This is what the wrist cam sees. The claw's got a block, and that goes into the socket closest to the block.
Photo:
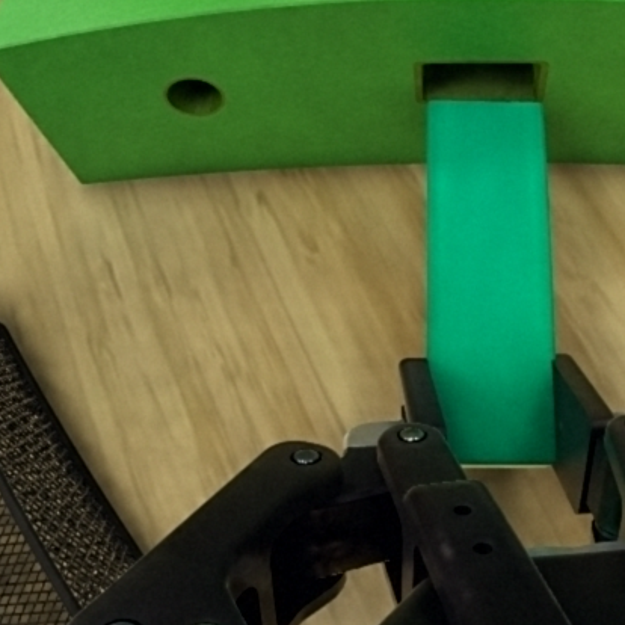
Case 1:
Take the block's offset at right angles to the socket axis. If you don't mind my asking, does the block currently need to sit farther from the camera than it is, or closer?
closer
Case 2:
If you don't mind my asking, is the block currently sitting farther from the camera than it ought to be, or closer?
farther
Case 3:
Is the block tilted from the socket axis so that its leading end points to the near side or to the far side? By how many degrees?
near side, 7°
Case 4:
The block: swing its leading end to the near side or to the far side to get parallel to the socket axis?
far side
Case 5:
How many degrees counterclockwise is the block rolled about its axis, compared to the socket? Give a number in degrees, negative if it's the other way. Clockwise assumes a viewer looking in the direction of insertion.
-1
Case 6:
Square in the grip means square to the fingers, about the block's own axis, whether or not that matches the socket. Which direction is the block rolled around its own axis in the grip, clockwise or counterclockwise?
counterclockwise
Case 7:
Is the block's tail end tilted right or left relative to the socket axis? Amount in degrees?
left, 1°
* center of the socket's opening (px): (480, 82)
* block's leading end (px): (483, 113)
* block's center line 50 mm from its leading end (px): (488, 295)
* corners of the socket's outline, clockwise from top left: (420, 63), (542, 63), (536, 101), (422, 101)
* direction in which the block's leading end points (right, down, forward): [0.02, -0.98, 0.18]
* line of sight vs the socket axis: 50°
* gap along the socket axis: 9.1 mm
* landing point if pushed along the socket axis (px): (481, 86)
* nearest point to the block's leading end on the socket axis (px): (482, 108)
